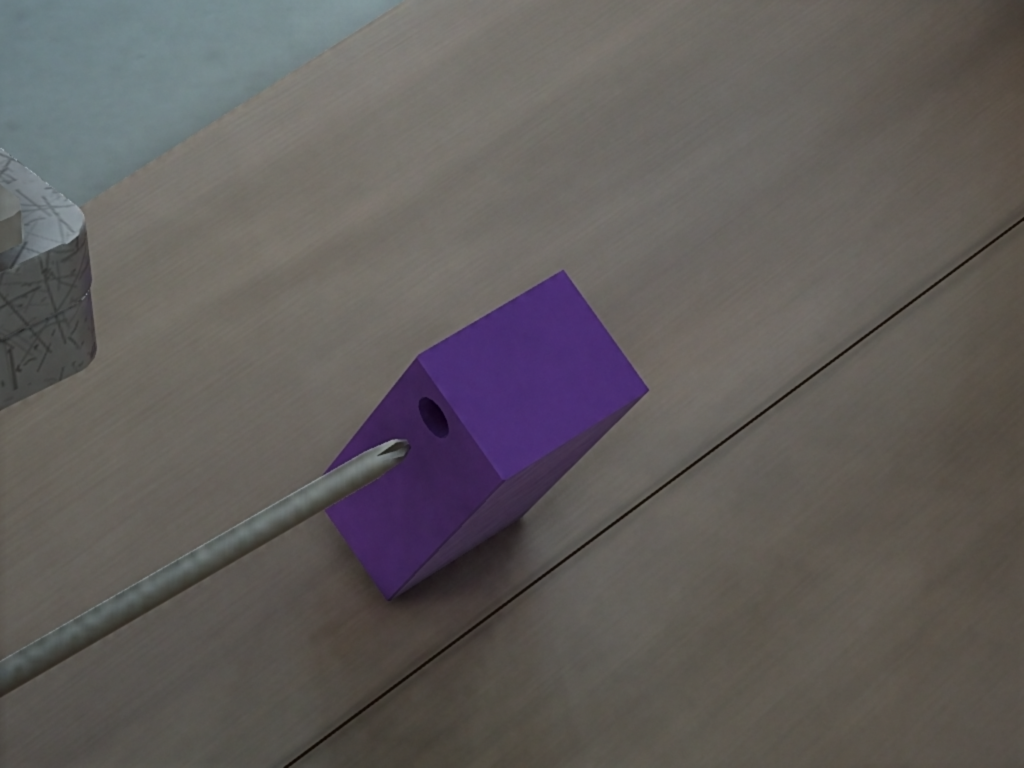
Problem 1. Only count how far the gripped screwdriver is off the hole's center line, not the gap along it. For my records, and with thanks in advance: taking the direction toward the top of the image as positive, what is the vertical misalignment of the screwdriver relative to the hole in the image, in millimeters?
-2 mm
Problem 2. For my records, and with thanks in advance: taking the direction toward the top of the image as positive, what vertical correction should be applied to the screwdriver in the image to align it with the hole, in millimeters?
+2 mm
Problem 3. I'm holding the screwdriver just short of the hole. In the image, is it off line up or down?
down
